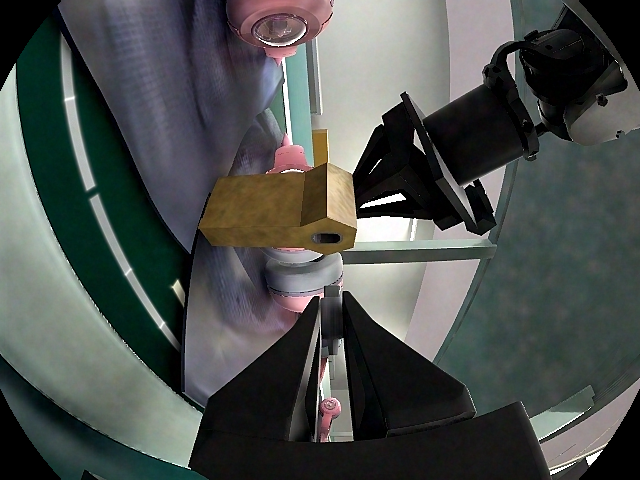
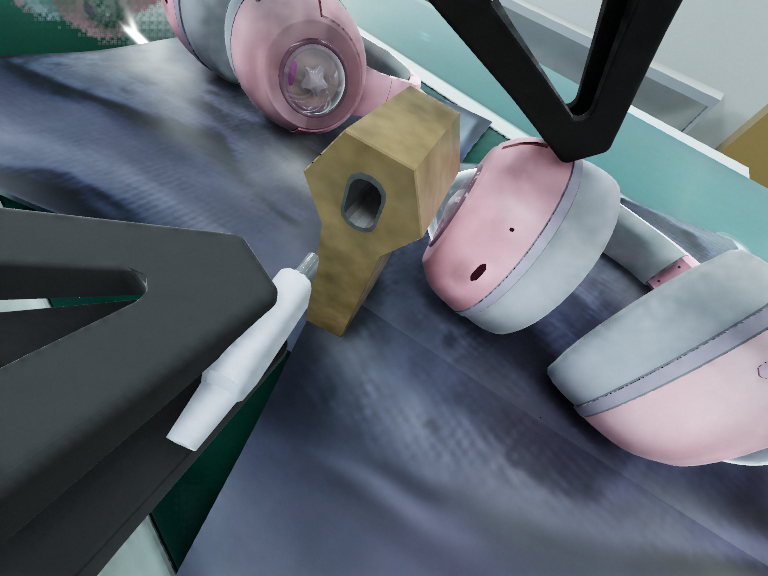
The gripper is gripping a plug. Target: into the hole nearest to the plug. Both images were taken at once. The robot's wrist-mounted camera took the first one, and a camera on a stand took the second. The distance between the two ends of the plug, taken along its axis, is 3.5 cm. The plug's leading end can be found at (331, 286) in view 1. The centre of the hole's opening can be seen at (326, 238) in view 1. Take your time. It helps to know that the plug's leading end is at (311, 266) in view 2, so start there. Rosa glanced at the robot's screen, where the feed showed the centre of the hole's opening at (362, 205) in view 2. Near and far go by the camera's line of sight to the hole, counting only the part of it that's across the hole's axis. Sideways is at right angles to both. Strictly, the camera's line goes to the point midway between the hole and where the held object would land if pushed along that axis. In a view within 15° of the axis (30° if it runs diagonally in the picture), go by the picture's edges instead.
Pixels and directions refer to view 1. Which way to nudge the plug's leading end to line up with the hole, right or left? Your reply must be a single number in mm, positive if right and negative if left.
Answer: -2.6
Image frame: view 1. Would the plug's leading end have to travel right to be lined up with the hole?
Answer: No
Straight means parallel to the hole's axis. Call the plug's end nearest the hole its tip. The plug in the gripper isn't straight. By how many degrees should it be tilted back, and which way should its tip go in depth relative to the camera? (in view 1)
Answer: 5°, tip away from the camera
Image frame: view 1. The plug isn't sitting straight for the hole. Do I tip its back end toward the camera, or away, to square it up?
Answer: Toward
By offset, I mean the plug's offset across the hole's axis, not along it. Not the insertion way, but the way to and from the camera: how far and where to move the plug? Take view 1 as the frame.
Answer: 1.8 mm closer to the camera
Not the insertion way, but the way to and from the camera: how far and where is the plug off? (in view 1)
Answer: 1.8 mm too far from the camera
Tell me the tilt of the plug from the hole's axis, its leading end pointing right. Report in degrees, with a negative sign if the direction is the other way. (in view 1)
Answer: -1
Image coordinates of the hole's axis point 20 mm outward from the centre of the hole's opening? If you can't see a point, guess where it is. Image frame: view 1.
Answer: (326, 270)
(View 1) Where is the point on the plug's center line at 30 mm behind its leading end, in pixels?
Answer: (333, 345)
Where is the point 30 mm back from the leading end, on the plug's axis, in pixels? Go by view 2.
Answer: (206, 409)
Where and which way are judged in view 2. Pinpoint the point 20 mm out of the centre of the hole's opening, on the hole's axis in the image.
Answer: (323, 247)
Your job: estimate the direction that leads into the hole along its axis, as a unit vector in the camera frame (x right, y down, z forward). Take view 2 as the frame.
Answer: [0.39, -0.67, 0.64]
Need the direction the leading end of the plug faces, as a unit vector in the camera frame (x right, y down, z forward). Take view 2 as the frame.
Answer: [0.31, -0.69, 0.66]
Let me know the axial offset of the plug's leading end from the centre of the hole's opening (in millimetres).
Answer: 28.3 mm
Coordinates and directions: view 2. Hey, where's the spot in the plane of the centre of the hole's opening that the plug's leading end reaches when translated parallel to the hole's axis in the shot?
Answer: (370, 200)
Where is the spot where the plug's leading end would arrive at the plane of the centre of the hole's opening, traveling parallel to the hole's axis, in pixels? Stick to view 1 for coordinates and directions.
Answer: (331, 240)
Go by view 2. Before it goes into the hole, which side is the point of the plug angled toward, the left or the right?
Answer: It's angled toward the left.
